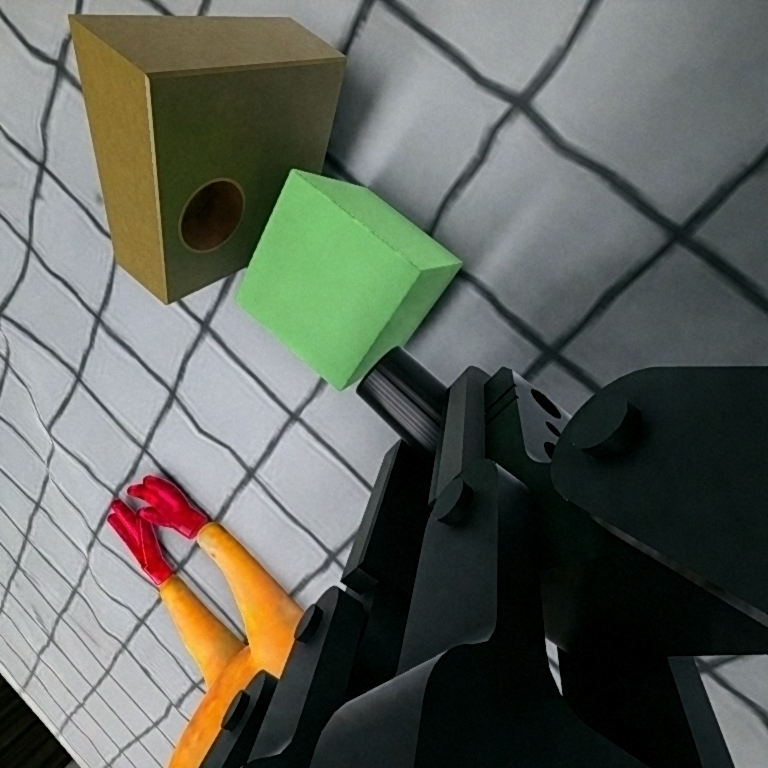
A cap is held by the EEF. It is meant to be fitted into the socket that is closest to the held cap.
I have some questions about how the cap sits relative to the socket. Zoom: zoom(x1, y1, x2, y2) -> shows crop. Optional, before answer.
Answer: zoom(90, 110, 520, 540)
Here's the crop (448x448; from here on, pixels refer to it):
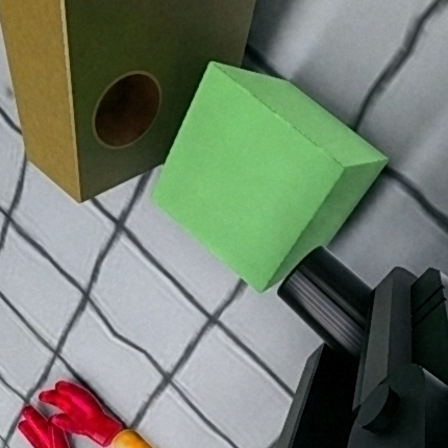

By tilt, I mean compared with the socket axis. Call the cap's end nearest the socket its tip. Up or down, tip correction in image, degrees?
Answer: Down 4°

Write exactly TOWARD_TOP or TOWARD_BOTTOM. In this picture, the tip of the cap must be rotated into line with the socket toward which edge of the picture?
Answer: TOWARD_BOTTOM

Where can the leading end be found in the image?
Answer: (298, 268)

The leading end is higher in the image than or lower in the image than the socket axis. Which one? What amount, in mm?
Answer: 3 mm lower

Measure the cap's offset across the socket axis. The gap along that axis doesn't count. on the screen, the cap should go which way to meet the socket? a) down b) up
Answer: b

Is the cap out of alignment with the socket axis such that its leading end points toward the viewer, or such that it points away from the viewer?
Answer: Toward

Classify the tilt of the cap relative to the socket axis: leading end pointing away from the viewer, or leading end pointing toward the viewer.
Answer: Toward

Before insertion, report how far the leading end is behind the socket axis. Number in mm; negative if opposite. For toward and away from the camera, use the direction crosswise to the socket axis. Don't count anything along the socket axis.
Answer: 1

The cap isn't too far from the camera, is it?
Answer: Yes, it is.

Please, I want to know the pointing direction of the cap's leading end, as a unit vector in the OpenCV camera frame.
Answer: [-0.73, -0.68, 0.09]

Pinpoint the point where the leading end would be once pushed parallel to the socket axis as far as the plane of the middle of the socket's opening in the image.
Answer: (122, 125)

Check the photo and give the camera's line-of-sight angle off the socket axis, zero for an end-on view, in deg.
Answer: 53

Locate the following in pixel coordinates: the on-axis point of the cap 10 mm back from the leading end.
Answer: (335, 302)

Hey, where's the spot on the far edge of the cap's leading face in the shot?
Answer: (302, 270)

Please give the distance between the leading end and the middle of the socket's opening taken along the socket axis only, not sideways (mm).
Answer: 50
